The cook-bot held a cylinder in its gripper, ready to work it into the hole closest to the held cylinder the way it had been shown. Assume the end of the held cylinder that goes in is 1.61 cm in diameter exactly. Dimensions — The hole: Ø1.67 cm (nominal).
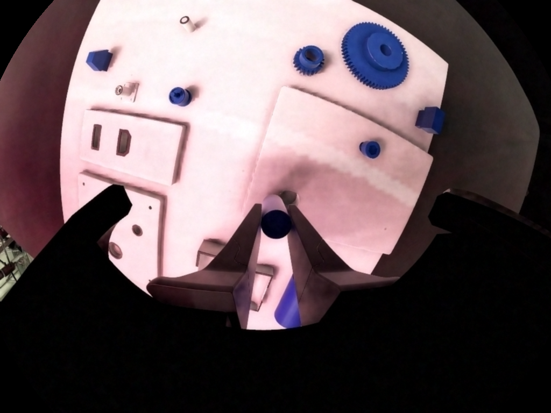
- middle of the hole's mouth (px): (288, 200)
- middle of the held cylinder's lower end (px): (272, 204)
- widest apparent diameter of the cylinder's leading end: 21 px
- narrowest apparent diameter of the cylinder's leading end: 21 px
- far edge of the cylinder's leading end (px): (274, 215)
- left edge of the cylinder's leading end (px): (262, 207)
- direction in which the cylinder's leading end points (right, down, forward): [-0.05, -0.21, 0.98]
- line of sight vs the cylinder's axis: 12°
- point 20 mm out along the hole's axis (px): (291, 210)
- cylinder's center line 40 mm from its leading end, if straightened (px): (274, 228)
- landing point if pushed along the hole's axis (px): (272, 202)
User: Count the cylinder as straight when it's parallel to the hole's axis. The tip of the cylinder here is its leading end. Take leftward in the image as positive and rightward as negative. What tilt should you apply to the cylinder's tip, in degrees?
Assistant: -2°
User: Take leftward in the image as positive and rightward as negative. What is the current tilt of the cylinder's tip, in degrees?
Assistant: 2°
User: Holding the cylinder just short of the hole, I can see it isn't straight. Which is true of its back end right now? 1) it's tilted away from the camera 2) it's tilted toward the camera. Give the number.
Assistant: 2
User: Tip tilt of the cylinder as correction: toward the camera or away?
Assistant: As correction, the tip should be tilted 8° toward the camera.
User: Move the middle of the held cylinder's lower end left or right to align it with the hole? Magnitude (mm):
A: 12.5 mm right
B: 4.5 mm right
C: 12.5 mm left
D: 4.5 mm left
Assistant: A
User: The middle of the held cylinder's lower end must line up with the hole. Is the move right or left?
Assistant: right
